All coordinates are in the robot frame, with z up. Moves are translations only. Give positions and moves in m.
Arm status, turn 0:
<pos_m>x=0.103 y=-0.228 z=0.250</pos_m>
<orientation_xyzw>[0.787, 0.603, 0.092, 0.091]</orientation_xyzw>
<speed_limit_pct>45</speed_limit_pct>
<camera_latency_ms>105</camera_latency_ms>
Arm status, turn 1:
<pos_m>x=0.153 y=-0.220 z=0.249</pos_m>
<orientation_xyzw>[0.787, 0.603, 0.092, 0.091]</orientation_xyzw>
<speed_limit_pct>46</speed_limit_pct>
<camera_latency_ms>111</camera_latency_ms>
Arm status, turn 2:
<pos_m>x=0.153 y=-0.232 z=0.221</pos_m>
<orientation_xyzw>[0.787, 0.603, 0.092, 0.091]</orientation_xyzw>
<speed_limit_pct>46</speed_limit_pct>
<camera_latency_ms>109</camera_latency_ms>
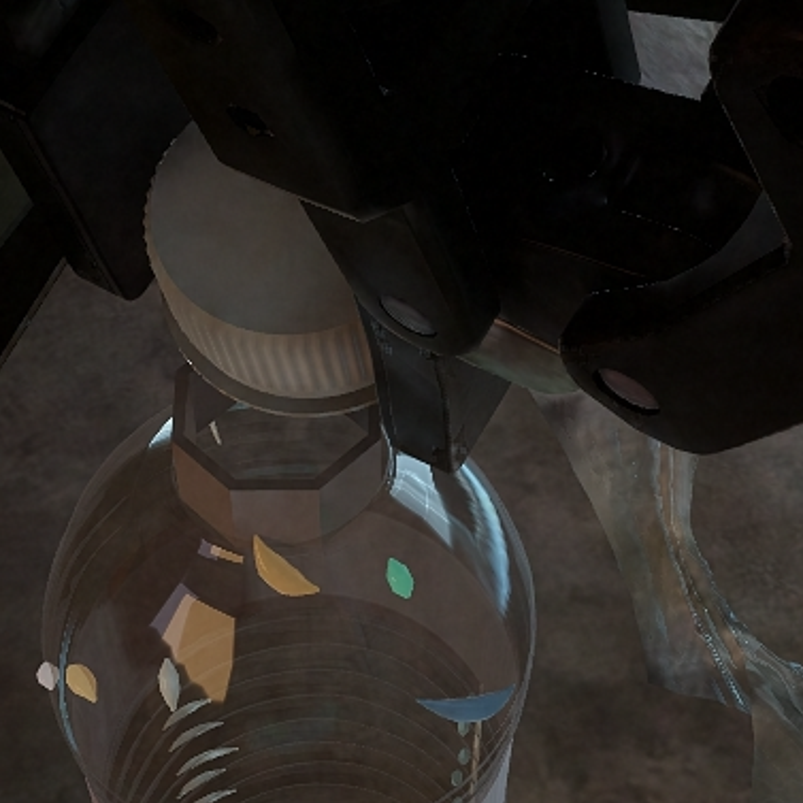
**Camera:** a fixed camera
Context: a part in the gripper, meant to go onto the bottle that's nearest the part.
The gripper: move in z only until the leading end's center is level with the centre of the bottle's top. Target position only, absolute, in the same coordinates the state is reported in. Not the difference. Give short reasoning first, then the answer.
Now at x=0.153 y=-0.232 z=0.221
Move by x=0.000 y=0.000 z=-0.024
x: 0.153 + 0.000 = 0.153
y: -0.232 + 0.000 = -0.232
z: 0.221 - 0.024 = 0.197
So: x=0.153 y=-0.232 z=0.197
